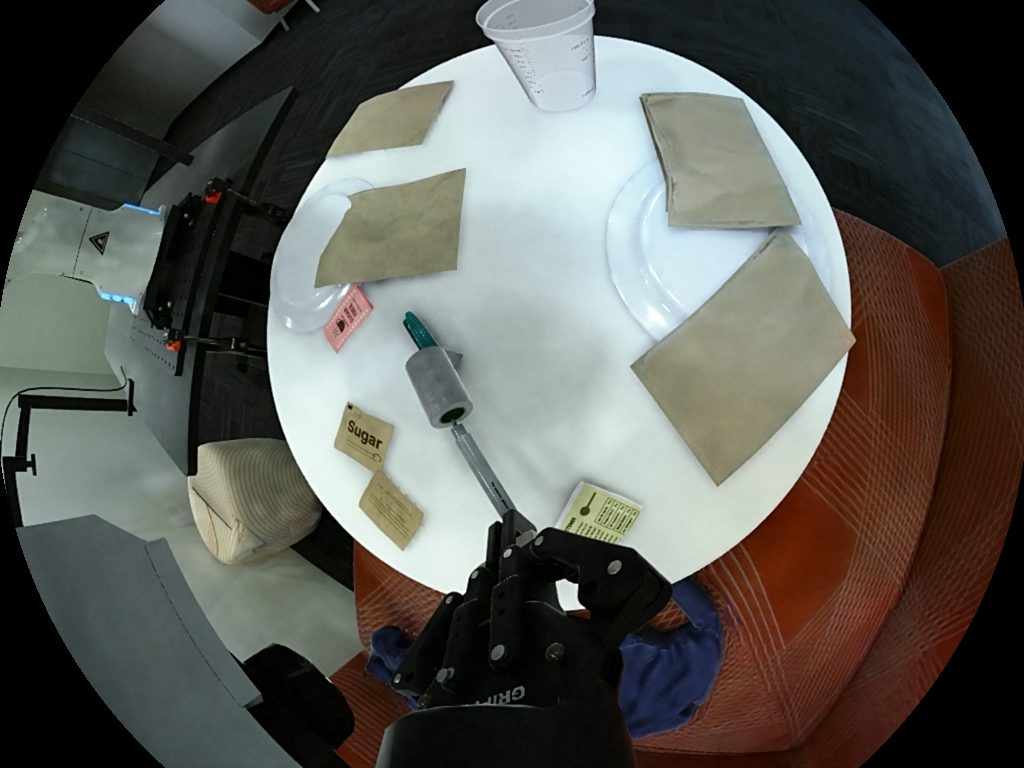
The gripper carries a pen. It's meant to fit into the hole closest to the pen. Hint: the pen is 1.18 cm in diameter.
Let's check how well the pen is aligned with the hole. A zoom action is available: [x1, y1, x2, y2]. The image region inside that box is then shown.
[400, 380, 500, 480]
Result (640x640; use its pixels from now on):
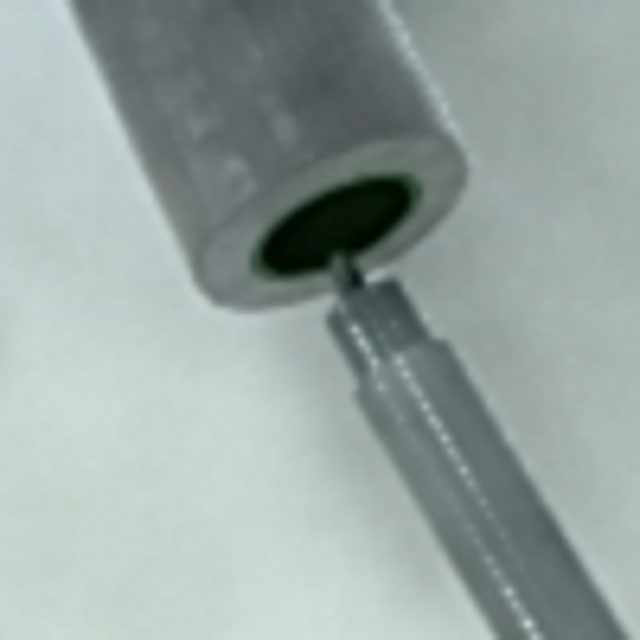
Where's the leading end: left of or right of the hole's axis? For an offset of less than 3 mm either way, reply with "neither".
neither
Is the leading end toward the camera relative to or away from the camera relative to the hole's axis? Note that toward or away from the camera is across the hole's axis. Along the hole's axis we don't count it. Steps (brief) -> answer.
Leading end at (334, 254), hole at (336, 227)
Gap along the axis ≈ 0.9 mm
Pushed straight in, it lands at (331, 247)
Its miss has a component of 15.8 px away from the camera
Scale that way ≈ 4.0 px/mm
Offset = 15.8 / 4.0 = 4.0 mm
Answer: away
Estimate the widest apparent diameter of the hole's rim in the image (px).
164 px
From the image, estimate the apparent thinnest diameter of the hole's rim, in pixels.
67 px
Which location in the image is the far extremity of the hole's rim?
(351, 256)
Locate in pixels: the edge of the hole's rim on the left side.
(263, 264)
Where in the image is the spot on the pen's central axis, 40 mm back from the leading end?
(526, 578)
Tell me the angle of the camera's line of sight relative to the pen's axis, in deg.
65°
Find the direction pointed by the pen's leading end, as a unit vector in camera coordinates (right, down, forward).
[-0.52, -0.74, 0.42]
